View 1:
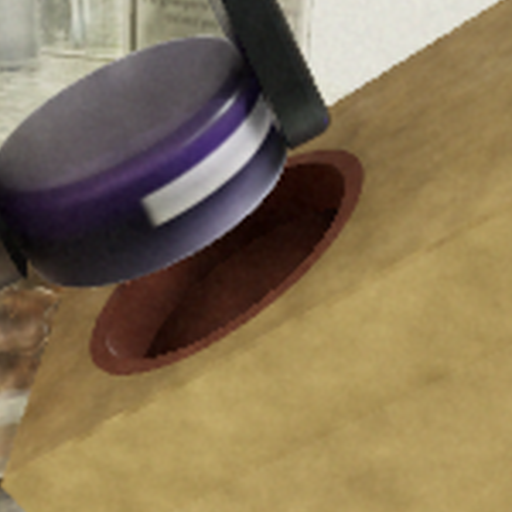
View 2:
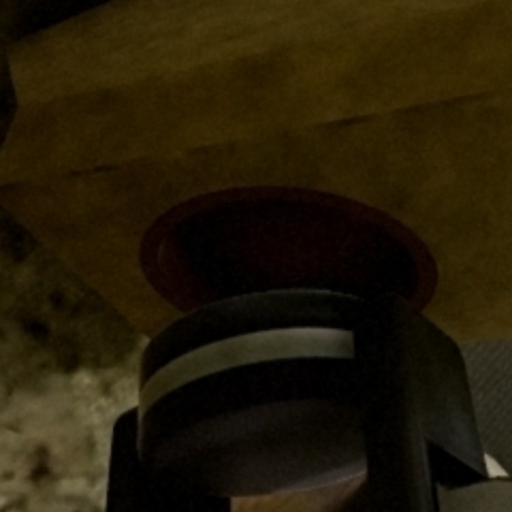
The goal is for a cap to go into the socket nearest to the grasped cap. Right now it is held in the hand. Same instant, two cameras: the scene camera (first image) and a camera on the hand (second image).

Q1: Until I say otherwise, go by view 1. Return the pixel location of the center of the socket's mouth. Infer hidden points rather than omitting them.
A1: (220, 257)

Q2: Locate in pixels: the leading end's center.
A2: (157, 200)

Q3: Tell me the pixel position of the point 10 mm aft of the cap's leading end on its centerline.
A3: (126, 141)

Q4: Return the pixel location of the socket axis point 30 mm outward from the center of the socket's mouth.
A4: (95, 94)

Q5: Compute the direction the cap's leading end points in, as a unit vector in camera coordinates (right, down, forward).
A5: [0.43, 0.73, 0.53]

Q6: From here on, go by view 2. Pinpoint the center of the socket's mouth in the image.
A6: (288, 276)

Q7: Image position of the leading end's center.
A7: (273, 356)

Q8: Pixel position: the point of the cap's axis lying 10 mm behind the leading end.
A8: (279, 419)

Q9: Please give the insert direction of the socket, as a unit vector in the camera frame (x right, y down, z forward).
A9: [0.06, -0.77, 0.63]

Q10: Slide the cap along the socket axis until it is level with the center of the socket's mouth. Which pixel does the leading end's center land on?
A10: (282, 282)

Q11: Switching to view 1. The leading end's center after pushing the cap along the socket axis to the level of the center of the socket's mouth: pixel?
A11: (210, 268)

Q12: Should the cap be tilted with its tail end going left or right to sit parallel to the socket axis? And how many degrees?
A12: Left, 9 degrees

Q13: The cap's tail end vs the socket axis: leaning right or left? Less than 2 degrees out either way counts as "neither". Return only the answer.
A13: Right

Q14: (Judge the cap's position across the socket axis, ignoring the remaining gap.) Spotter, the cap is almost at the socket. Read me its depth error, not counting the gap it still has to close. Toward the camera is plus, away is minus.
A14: +0.8 mm

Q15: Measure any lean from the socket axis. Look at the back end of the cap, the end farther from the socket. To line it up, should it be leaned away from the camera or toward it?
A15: Away

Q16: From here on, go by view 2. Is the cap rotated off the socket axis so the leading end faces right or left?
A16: Left

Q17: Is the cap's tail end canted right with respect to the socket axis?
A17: Yes
